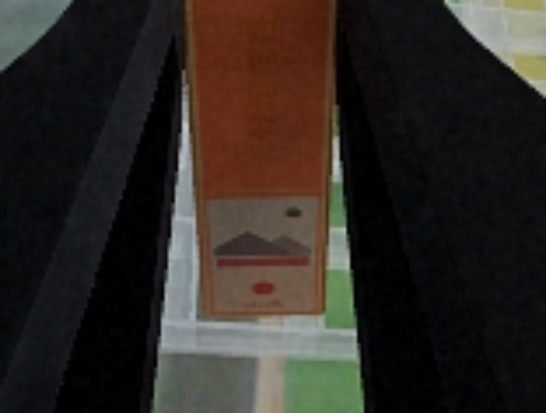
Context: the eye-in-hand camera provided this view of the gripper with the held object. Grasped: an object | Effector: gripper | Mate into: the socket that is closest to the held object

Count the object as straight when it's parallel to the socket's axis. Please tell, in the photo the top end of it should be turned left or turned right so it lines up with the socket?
right
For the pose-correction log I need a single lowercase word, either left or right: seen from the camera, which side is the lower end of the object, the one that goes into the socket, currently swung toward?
right
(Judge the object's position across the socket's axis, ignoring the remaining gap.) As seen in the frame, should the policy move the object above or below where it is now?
Above
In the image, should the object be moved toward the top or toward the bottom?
Top
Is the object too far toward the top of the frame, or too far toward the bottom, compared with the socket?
Too far toward the bottom
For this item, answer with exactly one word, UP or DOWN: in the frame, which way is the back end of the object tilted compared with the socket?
UP
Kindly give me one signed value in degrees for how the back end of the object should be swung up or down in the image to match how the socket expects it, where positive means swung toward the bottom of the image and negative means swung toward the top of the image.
+12°
